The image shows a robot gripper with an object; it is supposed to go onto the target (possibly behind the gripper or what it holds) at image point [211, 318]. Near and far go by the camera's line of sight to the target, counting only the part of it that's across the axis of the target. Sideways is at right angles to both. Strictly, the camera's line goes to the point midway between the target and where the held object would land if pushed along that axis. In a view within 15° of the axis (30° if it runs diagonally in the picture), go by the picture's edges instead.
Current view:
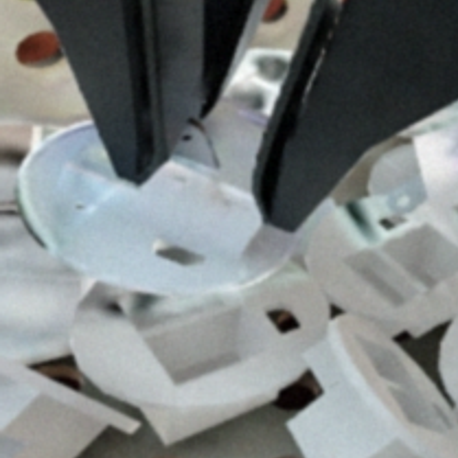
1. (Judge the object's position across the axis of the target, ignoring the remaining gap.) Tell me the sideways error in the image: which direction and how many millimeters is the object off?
Left, 6.5 mm
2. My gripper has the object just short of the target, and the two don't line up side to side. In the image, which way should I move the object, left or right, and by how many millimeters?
Right, 6.5 mm
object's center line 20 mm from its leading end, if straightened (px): (180, 106)
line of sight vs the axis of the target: 39°
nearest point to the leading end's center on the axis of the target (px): (224, 228)
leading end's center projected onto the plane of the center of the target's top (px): (162, 302)
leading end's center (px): (170, 210)
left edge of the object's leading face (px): (15, 185)
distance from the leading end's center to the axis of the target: 7.3 mm
